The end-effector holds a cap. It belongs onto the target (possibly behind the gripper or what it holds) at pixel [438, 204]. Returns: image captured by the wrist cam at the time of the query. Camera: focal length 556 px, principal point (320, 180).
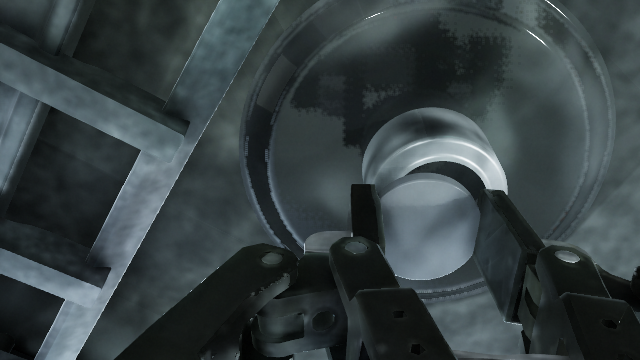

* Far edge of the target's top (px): (449, 245)
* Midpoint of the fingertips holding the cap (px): (422, 216)
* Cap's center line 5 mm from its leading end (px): (423, 231)
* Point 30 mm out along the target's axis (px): (456, 261)
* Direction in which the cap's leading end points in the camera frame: [0.02, -0.42, 0.91]
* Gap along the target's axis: 7.7 mm
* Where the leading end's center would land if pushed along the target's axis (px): (417, 210)

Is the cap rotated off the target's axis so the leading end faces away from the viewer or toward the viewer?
Away

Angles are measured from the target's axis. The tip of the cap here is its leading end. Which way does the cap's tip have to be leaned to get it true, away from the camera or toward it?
Toward

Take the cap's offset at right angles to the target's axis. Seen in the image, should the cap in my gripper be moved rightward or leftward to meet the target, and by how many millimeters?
Rightward, 6.6 mm
